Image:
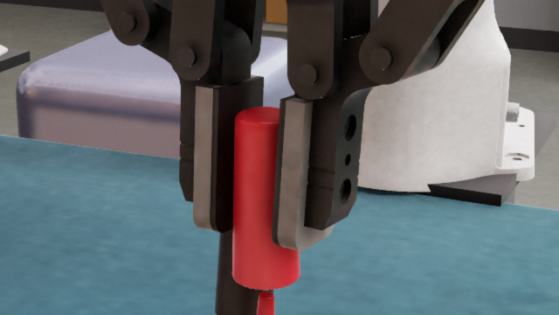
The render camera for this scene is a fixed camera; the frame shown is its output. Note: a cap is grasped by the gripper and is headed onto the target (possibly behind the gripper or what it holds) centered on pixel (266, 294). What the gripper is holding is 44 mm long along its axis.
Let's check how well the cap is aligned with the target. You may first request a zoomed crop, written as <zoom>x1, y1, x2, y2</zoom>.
<zoom>180, 125, 370, 315</zoom>
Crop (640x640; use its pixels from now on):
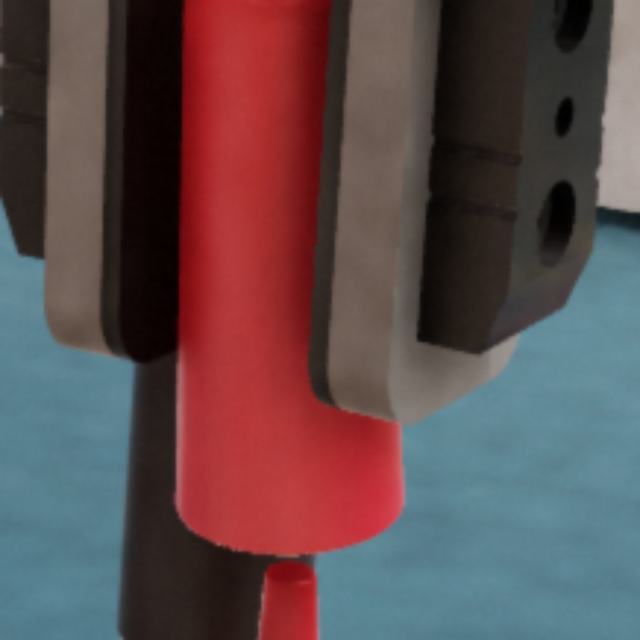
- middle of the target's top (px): (290, 570)
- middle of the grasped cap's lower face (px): (290, 503)
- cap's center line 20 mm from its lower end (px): (286, 263)
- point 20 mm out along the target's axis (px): (293, 329)
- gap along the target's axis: 5.7 mm
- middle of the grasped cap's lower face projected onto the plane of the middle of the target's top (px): (289, 571)
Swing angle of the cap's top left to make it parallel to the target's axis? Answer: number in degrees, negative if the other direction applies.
-1
